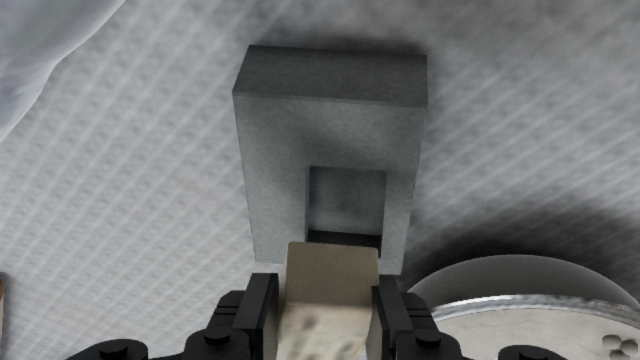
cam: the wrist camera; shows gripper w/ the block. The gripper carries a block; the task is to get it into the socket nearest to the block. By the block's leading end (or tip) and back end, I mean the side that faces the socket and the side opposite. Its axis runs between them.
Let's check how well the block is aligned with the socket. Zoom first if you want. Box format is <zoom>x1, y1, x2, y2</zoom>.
<zoom>170, 30, 500, 360</zoom>
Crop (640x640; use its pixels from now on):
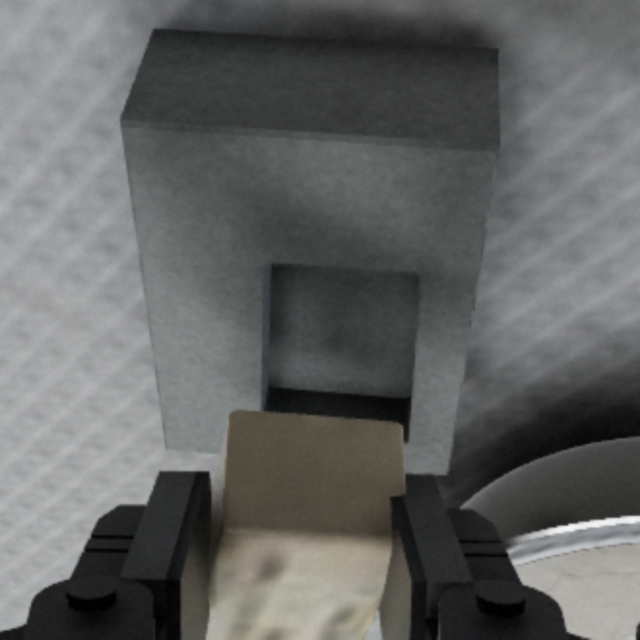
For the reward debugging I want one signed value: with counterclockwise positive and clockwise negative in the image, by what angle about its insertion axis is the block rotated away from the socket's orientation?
-8°
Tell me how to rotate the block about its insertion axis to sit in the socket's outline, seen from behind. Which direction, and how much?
Counterclockwise, 8 degrees
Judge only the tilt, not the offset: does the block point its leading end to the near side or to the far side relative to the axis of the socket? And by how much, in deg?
7° to the near side
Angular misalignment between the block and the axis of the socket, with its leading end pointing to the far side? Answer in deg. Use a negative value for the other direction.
-7
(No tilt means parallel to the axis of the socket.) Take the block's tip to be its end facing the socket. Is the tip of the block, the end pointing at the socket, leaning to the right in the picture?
No
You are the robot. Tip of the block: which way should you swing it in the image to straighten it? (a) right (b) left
a
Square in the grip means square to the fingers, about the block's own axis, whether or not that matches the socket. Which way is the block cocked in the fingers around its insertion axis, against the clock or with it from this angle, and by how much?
With the clock, 7°
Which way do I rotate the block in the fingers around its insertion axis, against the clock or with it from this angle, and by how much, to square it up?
Against the clock, 7°
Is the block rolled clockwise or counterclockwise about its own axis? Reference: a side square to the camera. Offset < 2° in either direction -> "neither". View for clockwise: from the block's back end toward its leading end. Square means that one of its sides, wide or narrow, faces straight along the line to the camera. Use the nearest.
clockwise
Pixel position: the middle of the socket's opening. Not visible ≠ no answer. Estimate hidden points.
(336, 359)
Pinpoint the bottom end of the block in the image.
(295, 485)
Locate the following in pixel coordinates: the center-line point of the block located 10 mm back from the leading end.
(293, 549)
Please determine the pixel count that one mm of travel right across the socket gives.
6.0
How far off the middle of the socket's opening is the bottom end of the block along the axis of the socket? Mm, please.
28.0 mm
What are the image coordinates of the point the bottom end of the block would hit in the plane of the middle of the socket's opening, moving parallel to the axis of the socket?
(314, 345)
